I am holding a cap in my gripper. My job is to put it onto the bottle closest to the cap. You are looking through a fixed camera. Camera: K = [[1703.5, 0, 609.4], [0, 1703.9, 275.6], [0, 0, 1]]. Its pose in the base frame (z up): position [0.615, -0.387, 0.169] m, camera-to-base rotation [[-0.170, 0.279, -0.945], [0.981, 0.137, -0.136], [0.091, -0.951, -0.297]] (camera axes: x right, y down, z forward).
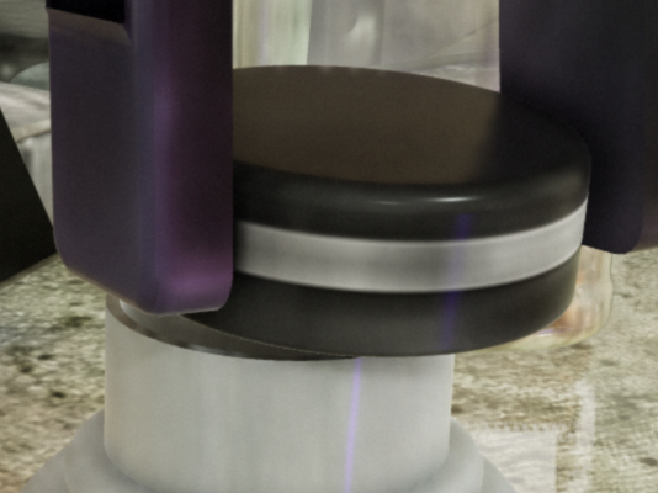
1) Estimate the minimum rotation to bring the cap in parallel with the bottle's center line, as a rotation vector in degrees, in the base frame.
[2, -2, 0]
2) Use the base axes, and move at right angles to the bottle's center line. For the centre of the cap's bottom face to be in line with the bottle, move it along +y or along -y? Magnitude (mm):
-y, 6 mm
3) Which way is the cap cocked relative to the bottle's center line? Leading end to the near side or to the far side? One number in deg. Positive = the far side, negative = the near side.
3
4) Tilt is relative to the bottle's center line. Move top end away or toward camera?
away
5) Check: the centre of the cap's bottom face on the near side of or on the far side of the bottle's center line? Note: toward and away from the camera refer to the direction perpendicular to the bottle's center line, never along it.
Near side
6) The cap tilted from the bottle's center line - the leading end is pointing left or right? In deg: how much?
Left, 1 degree
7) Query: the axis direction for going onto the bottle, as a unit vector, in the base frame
[0.00, 0.00, -1.00]
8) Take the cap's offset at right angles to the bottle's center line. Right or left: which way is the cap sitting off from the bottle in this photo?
right
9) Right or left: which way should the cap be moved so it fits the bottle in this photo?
left
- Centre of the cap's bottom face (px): (355, 271)
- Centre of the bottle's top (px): (285, 299)
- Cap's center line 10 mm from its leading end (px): (363, 166)
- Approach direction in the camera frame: [-0.09, 0.95, 0.30]
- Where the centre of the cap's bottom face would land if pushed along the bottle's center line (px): (353, 307)
